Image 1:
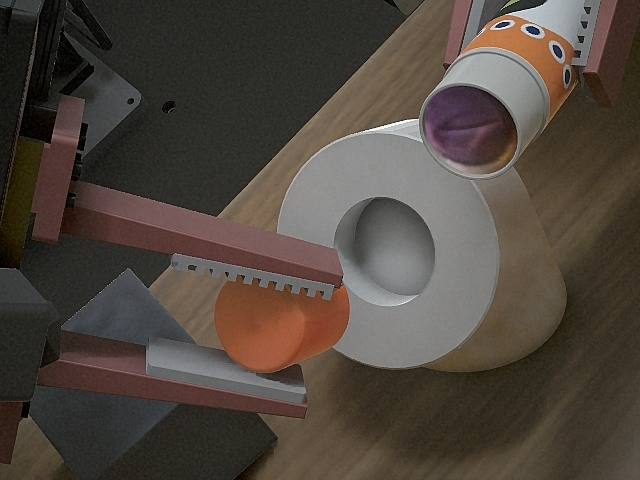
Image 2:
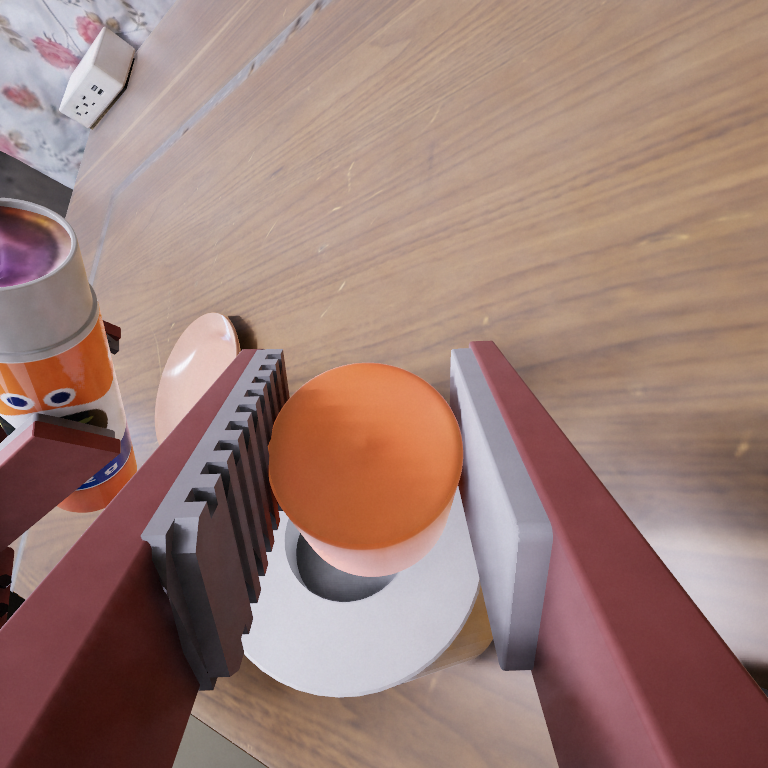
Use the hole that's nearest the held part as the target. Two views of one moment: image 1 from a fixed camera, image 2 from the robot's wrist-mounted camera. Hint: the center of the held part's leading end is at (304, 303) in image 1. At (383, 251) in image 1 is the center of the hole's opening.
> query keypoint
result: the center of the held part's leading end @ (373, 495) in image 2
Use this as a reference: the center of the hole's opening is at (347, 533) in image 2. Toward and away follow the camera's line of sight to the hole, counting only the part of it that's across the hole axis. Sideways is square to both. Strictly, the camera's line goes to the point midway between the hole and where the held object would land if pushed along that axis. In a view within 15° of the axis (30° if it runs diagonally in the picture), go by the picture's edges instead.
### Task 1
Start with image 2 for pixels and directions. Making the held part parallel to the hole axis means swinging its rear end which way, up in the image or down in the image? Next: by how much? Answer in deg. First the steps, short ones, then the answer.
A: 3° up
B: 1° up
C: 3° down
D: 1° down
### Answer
Leading end at (373, 495)
20 mm back along its center line: (366, 456)
If it were straight, that would be at (365, 449)
The difference has a component of 6.9 px down in the image
At about 6.49 px/mm, that's 6.9 / 6.49 = 1.1 mm
Its rear end leans asin(1.1 / 20) = 3° that way, so its leading end points up in the image
Answer: A
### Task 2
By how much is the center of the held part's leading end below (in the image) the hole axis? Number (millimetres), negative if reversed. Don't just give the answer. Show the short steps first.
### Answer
Leading end at (373, 495), hole at (347, 533)
Gap along the axis ≈ 38.9 mm
Pushed straight in, it lands at (382, 546)
Its miss has a component of 13.5 px down in the image
Scale that way ≈ 4.09 px/mm
Offset = 13.5 / 4.09 = 3.3 mm
Answer: 3.3
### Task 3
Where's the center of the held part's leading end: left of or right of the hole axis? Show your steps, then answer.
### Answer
Leading end at (373, 495), hole at (347, 533)
Gap along the axis ≈ 38.9 mm
Pushed straight in, it lands at (382, 546)
Its miss has a component of 35.7 px right
Scale that way ≈ 4.0 px/mm
Offset = 35.7 / 4.0 = 8.9 mm
Answer: Right
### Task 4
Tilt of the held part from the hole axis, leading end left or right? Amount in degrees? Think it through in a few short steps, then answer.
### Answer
Leading end at (373, 495)
20 mm back along its center line: (366, 456)
If it were straight, that would be at (365, 449)
The difference has a component of 1.3 px right
At about 7.0 px/mm, that's 1.3 / 7.0 = 0.2 mm
Its rear end leans asin(0.2 / 20) = 1° that way, so its leading end points left
Answer: Left, 1°
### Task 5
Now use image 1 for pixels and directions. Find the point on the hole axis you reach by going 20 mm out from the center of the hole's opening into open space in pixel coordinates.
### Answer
(354, 264)
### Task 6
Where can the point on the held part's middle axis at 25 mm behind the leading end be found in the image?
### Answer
(255, 322)
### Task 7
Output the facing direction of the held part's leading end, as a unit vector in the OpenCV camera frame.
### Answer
[0.48, -0.16, 0.86]
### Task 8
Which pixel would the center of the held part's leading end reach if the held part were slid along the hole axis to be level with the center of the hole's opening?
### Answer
(364, 275)
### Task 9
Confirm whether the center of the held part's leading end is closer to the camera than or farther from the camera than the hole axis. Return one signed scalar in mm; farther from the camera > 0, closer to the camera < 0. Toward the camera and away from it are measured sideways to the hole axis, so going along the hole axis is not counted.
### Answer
8.6
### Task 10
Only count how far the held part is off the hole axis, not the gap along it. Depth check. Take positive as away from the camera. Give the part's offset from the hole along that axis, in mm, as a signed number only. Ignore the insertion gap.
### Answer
+8.6
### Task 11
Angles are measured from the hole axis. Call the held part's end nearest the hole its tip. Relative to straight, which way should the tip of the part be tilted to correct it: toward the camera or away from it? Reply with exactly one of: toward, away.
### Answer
away
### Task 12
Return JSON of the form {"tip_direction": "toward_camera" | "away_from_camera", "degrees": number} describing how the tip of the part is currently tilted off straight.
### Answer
{"tip_direction": "toward_camera", "degrees": 3}
